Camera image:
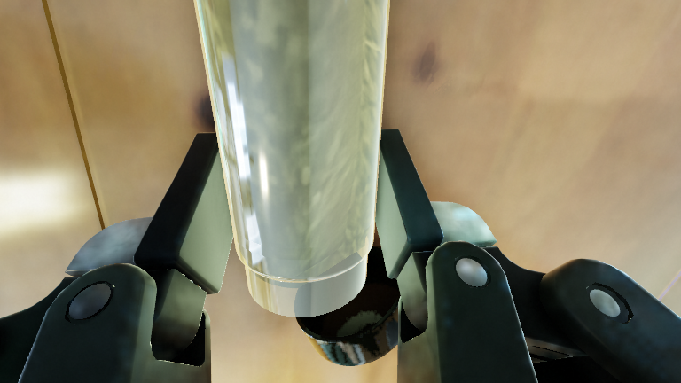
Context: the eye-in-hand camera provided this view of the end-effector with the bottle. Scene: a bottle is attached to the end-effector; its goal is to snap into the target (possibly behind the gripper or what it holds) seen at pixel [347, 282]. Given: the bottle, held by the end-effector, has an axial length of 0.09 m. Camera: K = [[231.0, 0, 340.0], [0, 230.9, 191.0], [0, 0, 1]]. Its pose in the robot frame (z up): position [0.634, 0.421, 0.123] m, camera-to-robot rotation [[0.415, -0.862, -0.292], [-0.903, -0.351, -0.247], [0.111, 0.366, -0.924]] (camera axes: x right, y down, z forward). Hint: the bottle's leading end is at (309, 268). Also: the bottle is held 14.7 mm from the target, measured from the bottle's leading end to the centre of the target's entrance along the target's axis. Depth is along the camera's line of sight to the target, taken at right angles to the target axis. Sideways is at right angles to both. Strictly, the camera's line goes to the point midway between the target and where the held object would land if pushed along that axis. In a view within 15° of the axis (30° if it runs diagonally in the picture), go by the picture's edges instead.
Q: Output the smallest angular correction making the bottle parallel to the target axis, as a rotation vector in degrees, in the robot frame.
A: [1, -1, 21]

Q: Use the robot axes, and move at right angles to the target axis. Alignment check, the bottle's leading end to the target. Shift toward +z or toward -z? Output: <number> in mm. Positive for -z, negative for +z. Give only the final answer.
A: 3

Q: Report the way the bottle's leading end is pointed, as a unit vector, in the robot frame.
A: [-0.91, -0.41, 0.02]

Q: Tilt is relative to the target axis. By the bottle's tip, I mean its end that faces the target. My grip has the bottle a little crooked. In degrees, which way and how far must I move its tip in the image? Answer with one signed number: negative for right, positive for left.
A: -21°

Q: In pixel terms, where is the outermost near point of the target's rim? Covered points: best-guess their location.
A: (372, 325)

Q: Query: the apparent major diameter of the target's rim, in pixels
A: 113 px

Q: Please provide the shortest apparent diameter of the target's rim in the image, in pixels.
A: 81 px

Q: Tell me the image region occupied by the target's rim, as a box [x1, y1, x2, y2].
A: [296, 246, 401, 337]

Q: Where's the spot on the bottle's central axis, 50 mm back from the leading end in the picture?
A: (302, 117)

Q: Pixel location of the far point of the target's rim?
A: (330, 255)

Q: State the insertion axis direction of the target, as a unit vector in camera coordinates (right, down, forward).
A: [0.35, 0.86, 0.38]

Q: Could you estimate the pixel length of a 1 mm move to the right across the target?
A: 2.7

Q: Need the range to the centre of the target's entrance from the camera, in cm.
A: 9.5 cm

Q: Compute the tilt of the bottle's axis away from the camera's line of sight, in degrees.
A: 52 degrees

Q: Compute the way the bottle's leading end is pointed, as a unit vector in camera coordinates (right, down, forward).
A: [-0.01, 0.94, 0.35]

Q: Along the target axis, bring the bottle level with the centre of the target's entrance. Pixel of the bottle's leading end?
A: (324, 297)
